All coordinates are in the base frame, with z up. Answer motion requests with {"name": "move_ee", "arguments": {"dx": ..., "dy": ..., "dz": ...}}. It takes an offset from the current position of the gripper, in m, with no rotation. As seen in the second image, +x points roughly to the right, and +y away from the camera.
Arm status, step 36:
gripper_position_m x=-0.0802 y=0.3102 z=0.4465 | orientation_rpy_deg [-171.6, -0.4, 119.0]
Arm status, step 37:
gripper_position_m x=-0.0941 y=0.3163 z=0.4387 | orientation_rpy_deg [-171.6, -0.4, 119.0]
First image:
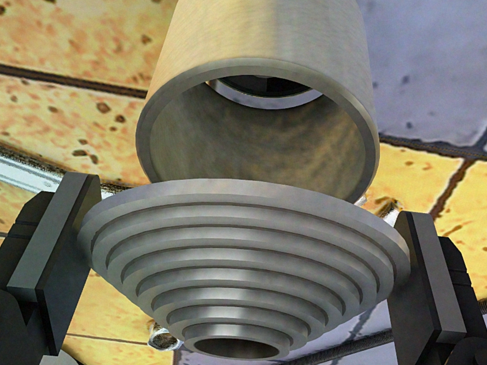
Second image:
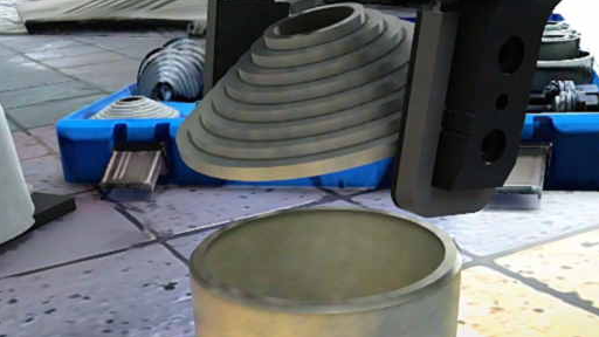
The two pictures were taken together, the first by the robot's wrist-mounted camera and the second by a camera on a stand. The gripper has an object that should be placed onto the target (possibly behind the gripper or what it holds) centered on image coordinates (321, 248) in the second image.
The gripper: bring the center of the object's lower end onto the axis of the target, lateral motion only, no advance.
{"name": "move_ee", "arguments": {"dx": -0.0027, "dy": -0.0023, "dz": 0.0000}}
